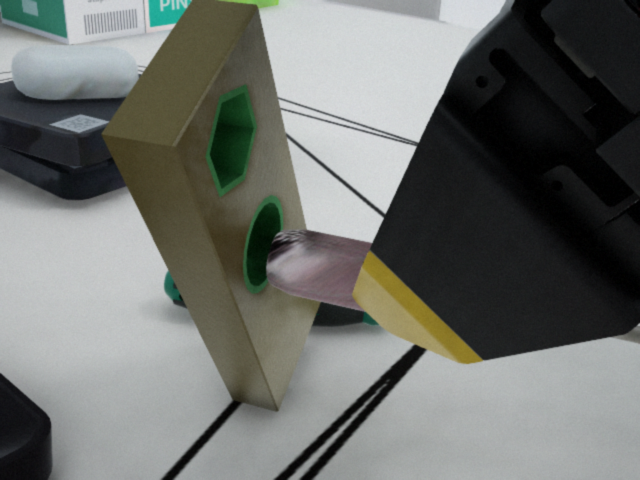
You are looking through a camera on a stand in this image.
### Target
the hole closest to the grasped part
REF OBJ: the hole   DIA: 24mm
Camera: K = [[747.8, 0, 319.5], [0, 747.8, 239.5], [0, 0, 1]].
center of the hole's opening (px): x=264, y=244
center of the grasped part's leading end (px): x=272, y=256
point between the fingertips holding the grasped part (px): x=378, y=294
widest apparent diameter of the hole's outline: 85 px
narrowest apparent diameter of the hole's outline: 30 px
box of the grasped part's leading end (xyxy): [262, 230, 282, 282]
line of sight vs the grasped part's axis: 72 deg
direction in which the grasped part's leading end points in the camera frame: [-0.95, -0.19, 0.25]
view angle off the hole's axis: 69 deg
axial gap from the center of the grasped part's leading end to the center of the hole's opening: 1.5 mm
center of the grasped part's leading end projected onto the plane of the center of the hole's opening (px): x=267, y=255
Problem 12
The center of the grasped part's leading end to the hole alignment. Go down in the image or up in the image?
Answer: up
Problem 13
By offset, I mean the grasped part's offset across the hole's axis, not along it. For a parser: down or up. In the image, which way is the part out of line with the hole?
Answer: down
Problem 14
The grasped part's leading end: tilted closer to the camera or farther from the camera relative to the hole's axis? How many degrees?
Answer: 2 deg closer
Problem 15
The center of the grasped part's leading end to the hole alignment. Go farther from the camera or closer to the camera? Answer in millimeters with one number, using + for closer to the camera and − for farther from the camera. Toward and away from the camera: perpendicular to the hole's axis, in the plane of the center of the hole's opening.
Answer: 4.3
